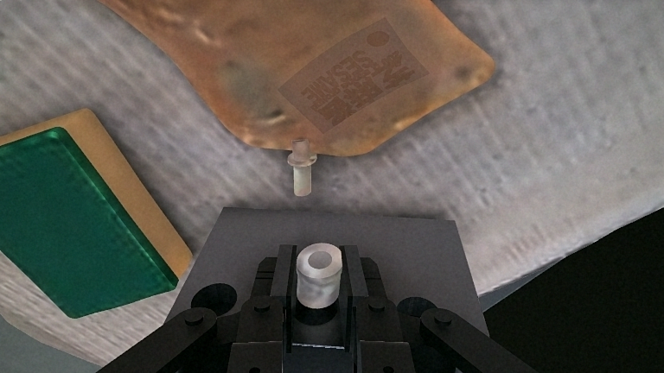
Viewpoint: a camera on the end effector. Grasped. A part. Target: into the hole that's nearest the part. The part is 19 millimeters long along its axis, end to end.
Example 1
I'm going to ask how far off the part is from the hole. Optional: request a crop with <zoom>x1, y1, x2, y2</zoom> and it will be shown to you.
<zoom>250, 230, 360, 340</zoom>
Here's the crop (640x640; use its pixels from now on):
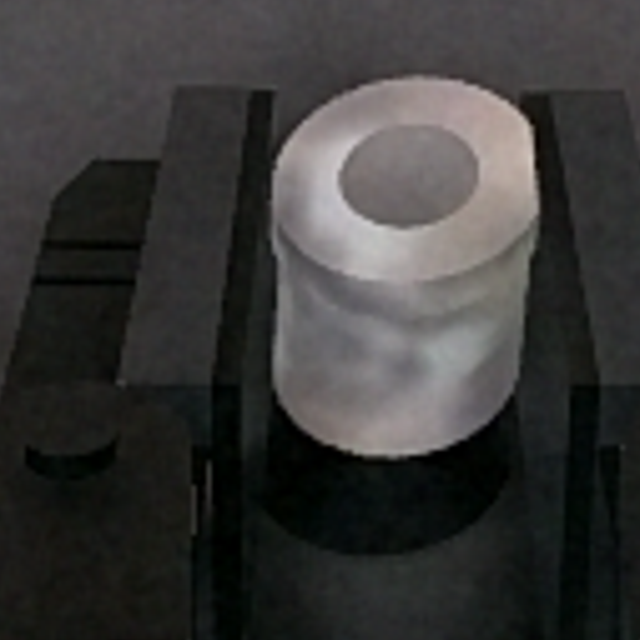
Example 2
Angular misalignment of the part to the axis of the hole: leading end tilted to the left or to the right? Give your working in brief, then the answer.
Leading end at [391, 372]
10 mm back along its center line: [399, 267]
If it were straight, that would be at [391, 263]
The difference has a component of 8.0 px to the right
At about 15.39 px/mm, that's 8.0 / 15.39 = 0.5 mm
Its rear end leans asin(0.5 / 10) = 3° that way, so its leading end points to the left
So: Left
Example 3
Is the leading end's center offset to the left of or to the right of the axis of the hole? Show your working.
Leading end at [391, 372], hole at [378, 447]
Gap along the axis ≈ 8.1 mm
Pushed straight in, it lands at [390, 455]
Its miss has a component of 12.2 px to the right
Scale that way ≈ 14.49 px/mm
Offset = 12.2 / 14.49 = 0.8 mm
So: Right
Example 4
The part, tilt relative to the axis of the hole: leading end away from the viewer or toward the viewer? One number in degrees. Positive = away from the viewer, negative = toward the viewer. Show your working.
If it were straight, the part would be seen about 44° from end-on
It's seen about 42° from end-on
Its rear end leans 44 - 42 = 2° toward the viewer, so its leading end points away from the viewer
So: 2
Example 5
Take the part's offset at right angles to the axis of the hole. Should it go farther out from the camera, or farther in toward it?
Farther out from the camera, 0.7 mm.
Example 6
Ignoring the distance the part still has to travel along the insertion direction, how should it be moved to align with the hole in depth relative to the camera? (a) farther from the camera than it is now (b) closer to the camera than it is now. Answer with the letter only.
a
